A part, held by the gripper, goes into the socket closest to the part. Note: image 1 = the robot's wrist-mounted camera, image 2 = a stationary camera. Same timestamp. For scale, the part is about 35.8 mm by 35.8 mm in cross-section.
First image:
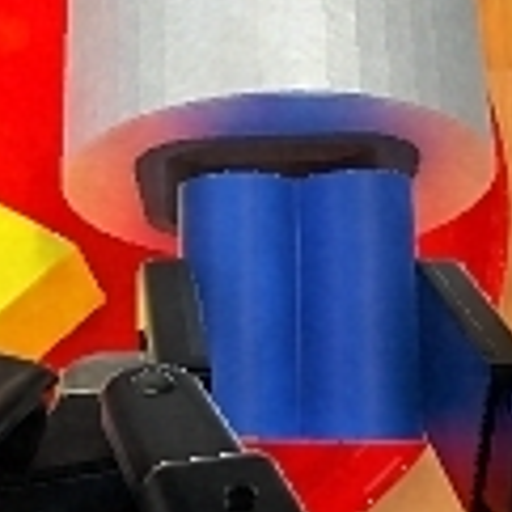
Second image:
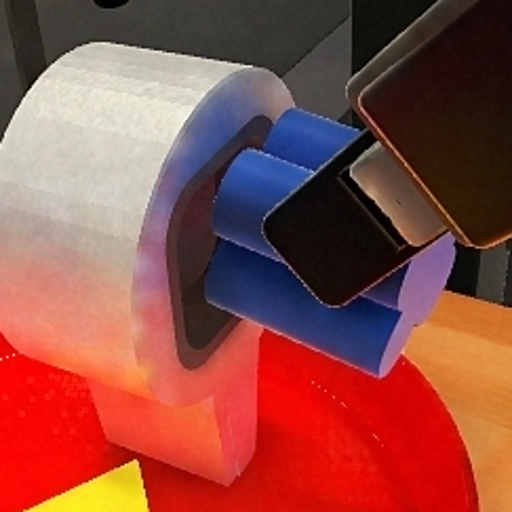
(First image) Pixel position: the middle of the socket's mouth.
(273, 192)
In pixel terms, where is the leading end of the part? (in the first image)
(291, 197)
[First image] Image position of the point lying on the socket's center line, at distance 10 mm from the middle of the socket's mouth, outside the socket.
(275, 246)
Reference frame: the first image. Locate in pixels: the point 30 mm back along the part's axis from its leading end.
(296, 382)
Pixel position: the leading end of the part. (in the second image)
(251, 206)
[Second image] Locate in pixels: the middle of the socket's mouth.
(228, 244)
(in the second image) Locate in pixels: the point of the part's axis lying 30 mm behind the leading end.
(385, 260)
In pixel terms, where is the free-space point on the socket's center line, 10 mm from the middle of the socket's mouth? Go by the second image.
(270, 255)
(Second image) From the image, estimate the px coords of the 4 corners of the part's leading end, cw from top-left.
(215, 176), (304, 91), (281, 231), (200, 318)
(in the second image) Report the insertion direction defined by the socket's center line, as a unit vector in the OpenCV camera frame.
[-0.82, -0.29, 0.50]
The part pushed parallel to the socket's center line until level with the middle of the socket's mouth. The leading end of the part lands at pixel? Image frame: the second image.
(231, 201)
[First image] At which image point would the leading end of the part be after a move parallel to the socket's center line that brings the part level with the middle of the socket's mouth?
(290, 170)
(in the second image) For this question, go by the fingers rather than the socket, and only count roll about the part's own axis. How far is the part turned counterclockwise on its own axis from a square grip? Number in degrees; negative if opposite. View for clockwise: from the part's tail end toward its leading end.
6
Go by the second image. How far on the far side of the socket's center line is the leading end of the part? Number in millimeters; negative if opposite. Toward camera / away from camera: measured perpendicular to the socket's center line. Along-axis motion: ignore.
-3.7
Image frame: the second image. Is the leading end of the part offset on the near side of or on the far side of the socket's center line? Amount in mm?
near side, 3.7 mm
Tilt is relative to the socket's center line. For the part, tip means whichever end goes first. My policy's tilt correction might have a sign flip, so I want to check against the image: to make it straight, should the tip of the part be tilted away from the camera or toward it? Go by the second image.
The tip should be tilted away from the camera.
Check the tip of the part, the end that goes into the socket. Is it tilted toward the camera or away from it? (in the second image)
Toward the camera
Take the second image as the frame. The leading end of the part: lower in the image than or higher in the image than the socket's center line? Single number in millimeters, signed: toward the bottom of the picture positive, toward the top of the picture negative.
-8.8
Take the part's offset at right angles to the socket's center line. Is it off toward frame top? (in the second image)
Yes
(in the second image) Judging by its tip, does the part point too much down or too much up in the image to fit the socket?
up
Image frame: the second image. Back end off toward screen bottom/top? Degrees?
Toward screen bottom, 8°
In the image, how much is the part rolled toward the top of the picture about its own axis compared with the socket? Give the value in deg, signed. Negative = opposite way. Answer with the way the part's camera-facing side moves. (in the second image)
1
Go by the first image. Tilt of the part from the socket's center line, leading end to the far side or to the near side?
near side
